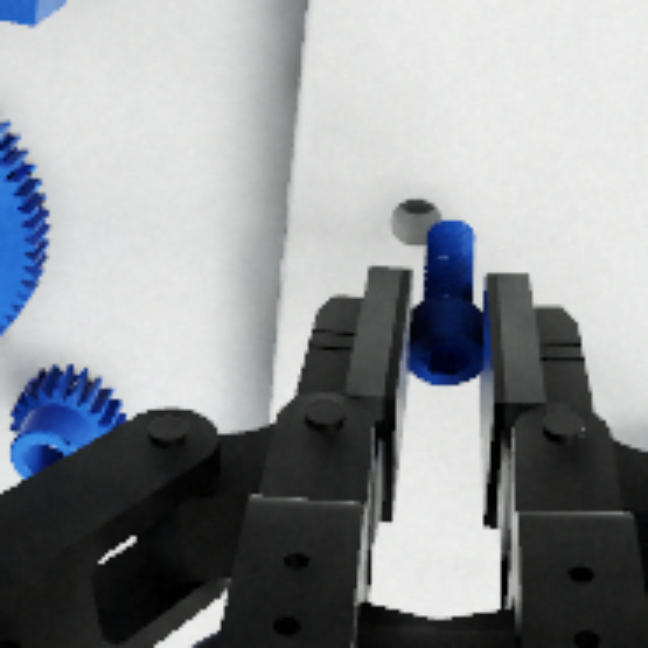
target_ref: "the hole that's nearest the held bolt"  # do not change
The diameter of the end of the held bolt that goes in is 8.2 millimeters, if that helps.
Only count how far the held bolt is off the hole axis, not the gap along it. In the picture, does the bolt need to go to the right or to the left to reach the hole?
It needs to go to the left.
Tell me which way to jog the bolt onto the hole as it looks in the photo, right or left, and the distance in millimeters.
Left, 6.0 millimeters
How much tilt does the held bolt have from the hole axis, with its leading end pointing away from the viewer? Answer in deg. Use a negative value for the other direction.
-19
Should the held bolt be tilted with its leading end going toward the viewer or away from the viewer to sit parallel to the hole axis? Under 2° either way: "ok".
away
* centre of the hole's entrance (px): x=416, y=223
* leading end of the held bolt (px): x=450, y=235
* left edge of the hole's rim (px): x=390, y=221
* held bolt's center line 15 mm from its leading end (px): x=447, y=299
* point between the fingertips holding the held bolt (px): x=445, y=344
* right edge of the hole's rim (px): x=442, y=223
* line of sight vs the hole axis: 24°
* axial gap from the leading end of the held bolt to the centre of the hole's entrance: 4.7 mm
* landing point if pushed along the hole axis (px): x=450, y=224
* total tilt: 19°
